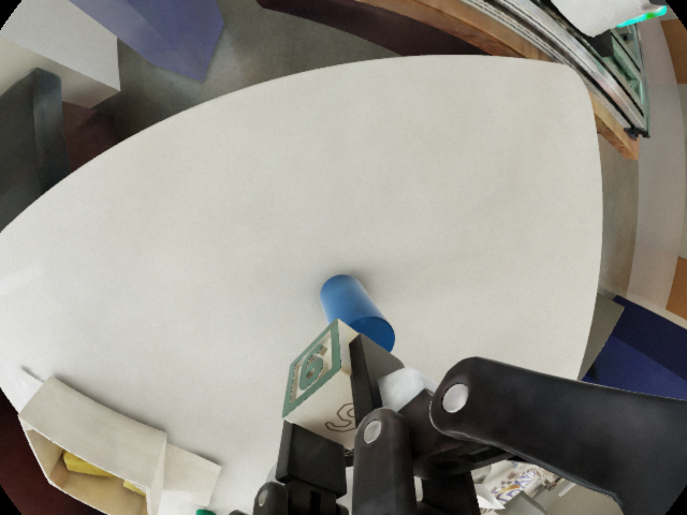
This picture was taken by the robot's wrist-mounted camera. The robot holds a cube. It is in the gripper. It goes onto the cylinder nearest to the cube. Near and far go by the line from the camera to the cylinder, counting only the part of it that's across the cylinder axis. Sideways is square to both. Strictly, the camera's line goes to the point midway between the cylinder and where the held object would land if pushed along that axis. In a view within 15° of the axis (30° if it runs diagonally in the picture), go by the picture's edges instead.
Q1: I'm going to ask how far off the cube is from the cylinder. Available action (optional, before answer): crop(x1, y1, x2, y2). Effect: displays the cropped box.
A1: crop(220, 220, 440, 440)
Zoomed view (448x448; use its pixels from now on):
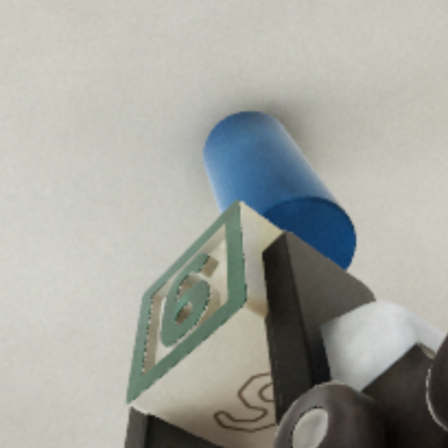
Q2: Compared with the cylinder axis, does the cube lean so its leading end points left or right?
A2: Right
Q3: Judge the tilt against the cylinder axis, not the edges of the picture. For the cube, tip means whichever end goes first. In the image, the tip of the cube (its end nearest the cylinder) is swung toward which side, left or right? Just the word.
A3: right
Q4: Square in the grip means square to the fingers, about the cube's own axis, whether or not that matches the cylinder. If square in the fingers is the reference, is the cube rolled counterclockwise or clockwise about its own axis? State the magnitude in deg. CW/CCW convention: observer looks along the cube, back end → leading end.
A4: Clockwise, 0.8 deg
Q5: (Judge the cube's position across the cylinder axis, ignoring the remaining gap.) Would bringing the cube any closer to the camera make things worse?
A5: Yes
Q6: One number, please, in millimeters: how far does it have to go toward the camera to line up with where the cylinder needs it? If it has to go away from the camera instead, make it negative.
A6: -8.5 mm
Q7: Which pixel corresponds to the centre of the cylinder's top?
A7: (298, 254)
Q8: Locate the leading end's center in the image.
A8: (246, 287)
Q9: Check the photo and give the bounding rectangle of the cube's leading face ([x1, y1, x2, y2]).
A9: [141, 196, 351, 361]
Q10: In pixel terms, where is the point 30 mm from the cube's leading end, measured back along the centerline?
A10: (258, 400)
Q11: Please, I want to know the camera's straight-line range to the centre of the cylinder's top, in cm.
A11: 13.4 cm
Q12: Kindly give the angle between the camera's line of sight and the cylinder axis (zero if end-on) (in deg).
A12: 37.3 deg
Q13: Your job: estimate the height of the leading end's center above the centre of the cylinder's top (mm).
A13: 14.7 mm
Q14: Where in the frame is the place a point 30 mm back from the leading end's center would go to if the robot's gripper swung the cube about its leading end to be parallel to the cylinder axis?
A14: (285, 394)
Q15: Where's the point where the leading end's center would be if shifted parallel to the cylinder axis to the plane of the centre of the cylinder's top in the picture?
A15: (233, 249)
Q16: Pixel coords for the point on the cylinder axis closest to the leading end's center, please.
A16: (318, 291)
